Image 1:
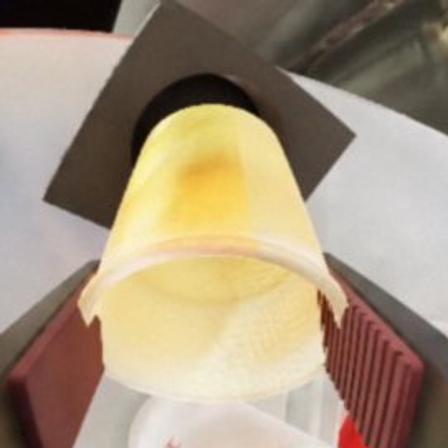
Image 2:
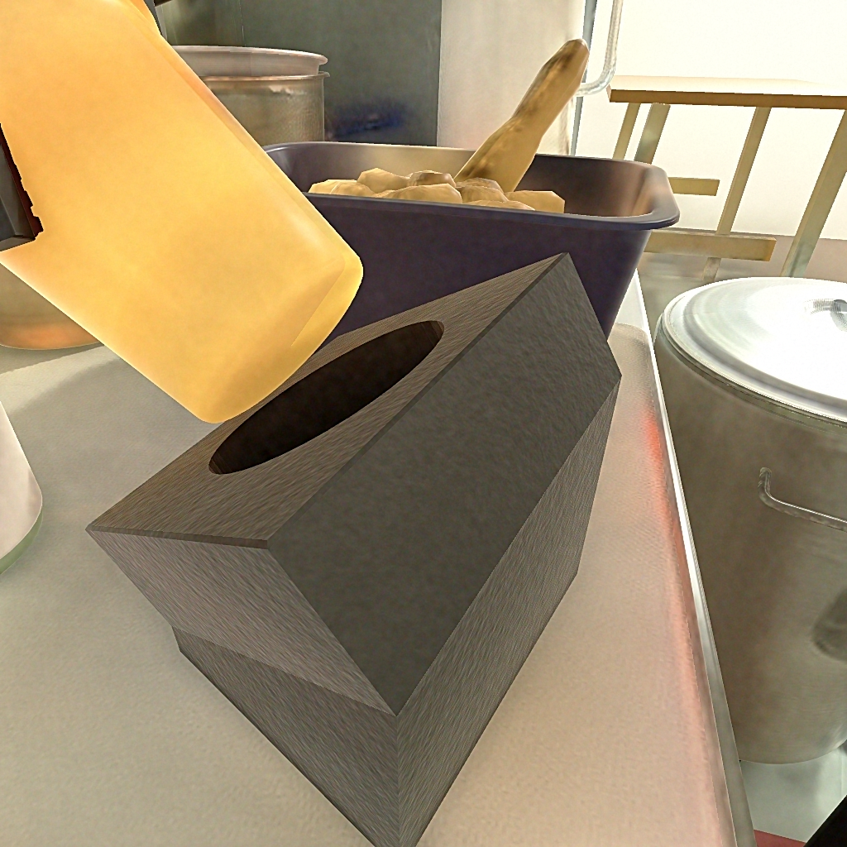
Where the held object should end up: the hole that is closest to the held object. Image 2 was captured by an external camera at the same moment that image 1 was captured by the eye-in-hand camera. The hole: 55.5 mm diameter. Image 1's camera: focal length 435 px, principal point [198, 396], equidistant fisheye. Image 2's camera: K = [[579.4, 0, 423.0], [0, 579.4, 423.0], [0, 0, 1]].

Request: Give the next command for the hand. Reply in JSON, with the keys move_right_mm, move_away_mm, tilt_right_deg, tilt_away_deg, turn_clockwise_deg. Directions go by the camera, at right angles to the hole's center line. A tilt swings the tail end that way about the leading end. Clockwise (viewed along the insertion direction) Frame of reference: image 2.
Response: {"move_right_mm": 1.3, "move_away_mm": -3.3, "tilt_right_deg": 14, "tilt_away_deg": -20, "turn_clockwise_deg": 0}
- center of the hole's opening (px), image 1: [211, 149]
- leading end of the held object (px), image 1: [212, 163]
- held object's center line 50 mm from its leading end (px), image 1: [213, 273]
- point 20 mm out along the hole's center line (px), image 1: [227, 161]
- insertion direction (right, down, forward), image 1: [-0.21, -0.67, 0.71]
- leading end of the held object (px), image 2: [290, 346]
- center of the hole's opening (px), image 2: [326, 390]
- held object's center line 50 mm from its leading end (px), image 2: [112, 179]
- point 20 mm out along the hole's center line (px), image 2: [271, 305]
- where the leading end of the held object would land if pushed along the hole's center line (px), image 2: [319, 390]
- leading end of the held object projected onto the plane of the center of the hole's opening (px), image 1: [204, 156]

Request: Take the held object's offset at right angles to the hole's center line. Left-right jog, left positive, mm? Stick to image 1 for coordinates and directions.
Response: -2.5 mm
